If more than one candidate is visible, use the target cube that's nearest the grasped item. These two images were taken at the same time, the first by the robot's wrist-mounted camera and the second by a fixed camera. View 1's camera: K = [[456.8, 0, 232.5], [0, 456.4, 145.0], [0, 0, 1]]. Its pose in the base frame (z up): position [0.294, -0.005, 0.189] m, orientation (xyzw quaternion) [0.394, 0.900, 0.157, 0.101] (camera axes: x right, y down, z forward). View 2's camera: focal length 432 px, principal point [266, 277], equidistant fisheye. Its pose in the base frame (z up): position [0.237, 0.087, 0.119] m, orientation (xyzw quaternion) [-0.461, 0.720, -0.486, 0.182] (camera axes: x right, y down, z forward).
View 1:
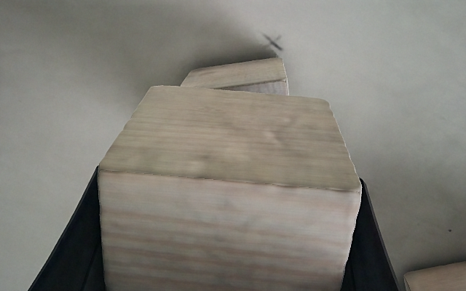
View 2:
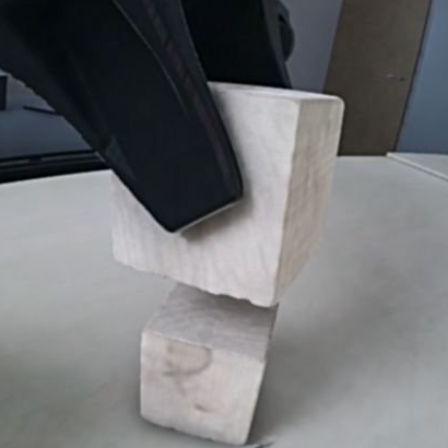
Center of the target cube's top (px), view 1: [238, 140]
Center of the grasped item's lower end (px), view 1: [234, 166]
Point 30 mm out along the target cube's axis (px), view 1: [232, 177]
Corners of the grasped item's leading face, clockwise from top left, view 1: [151, 82], [329, 97], [305, 238], [153, 225]
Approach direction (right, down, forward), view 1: [0.06, -0.36, 0.93]
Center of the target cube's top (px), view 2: [217, 312]
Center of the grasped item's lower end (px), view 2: [226, 252]
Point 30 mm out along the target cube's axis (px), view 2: [230, 228]
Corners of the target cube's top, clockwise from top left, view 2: [179, 273], [280, 297], [266, 361], [141, 329]
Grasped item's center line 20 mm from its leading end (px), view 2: [231, 189]
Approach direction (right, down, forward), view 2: [-0.19, 0.87, 0.46]
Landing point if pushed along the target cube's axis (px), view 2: [216, 311]
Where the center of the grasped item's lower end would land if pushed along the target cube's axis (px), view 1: [237, 141]

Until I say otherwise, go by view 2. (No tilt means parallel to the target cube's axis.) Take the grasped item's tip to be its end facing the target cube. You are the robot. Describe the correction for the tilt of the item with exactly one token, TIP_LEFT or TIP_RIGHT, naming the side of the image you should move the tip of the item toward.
TIP_LEFT

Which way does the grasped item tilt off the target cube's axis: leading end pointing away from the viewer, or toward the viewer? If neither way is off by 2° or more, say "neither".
neither

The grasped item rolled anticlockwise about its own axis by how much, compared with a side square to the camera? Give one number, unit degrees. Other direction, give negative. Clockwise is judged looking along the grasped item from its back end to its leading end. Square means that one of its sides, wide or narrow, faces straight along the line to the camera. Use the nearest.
-24

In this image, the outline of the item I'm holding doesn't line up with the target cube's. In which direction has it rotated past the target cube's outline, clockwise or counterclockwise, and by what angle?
Clockwise, 13°.

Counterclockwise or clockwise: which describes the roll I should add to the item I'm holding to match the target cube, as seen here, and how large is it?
Counterclockwise, 13°.

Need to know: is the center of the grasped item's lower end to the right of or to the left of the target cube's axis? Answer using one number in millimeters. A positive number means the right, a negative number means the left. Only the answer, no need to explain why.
-0.2

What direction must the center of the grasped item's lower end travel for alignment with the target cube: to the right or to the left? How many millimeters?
Right, 0.2 mm

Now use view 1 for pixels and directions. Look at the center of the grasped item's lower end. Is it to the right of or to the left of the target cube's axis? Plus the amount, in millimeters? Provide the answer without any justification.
Left, 0.1 mm
